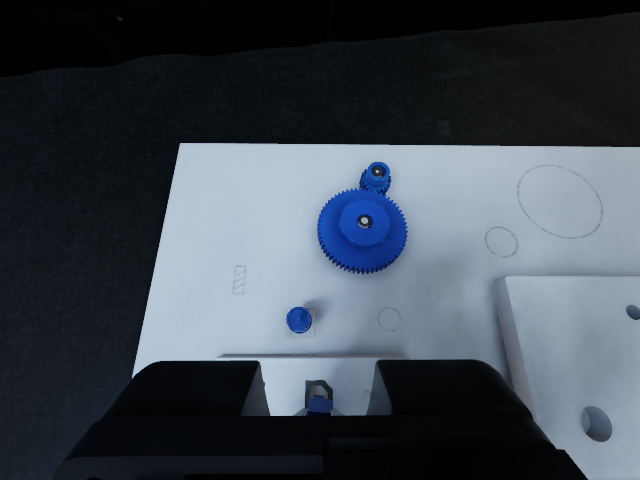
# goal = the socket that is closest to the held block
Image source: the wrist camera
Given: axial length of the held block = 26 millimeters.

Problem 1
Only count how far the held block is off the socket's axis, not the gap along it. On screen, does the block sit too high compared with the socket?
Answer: No
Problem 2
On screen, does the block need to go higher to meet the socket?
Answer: Yes
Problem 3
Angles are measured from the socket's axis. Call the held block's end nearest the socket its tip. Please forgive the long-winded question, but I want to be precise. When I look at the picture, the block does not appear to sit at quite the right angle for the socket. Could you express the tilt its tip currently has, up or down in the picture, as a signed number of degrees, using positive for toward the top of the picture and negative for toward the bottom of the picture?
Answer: +12°
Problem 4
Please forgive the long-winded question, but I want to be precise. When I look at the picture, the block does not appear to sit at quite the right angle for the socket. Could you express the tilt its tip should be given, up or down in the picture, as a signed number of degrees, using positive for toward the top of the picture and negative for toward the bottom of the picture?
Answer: -12°
